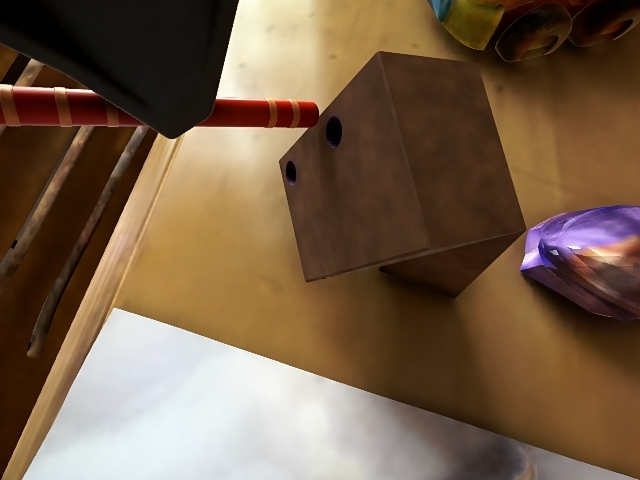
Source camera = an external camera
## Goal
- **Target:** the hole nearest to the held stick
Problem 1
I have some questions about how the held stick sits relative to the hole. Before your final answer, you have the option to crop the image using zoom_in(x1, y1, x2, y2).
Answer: zoom_in(210, 20, 370, 180)
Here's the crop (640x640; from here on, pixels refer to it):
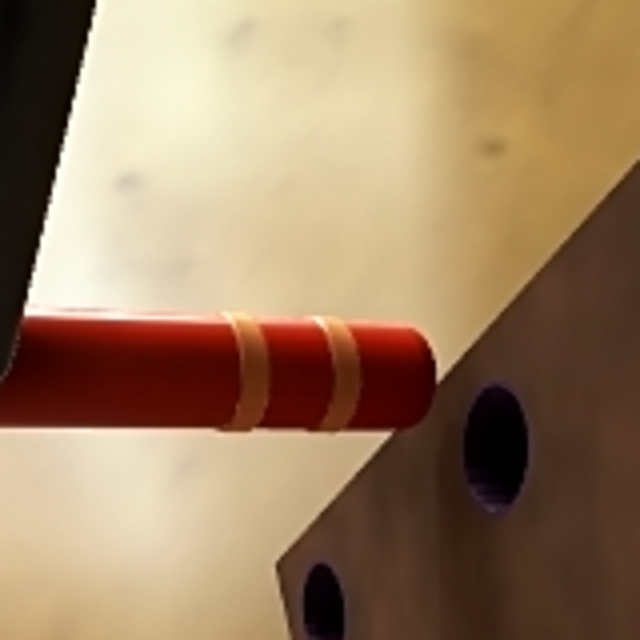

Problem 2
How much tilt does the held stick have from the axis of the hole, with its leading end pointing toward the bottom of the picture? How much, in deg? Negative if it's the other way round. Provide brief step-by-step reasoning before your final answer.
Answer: Leading end at [418, 379]
20 mm back along its center line: [156, 371]
If it were straight, that would be at [150, 373]
The difference has a component of 1.8 px toward the top of the picture
At about 16.2 px/mm, that's 1.8 / 16.2 = 0.1 mm
Its tail end leans asin(0.1 / 20) = 0° that way
=> 0

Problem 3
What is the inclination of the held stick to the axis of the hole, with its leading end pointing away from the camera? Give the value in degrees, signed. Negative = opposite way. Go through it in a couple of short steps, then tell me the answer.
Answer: If it were straight, the held stick would be seen about 61° from end-on
It's seen about 58° from end-on
Its tail end leans 61 - 58 = 3° nearer to the camera, so its leading end points further from the camera
=> 3

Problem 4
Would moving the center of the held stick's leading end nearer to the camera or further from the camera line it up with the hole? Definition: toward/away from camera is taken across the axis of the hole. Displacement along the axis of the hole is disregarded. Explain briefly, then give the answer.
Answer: Leading end at [418, 379], hole at [494, 449]
Gap along the axis ≈ 2.0 mm
Pushed straight in, it lands at [441, 379]
Its miss has a component of 53.9 px further from the camera
Scale that way ≈ 7.24 px/mm
Offset = 53.9 / 7.24 = 7.4 mm
=> nearer

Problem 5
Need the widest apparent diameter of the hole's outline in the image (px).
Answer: 127 px

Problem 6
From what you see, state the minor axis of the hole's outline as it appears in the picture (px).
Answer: 64 px

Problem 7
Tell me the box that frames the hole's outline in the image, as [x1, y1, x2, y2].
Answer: [463, 385, 528, 512]

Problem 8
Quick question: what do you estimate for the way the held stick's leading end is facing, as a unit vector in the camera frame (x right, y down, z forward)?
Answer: [0.84, -0.15, 0.52]

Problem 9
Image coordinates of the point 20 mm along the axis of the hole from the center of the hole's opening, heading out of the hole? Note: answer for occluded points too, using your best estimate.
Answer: [224, 450]

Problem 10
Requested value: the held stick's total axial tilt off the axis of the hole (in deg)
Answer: 3°
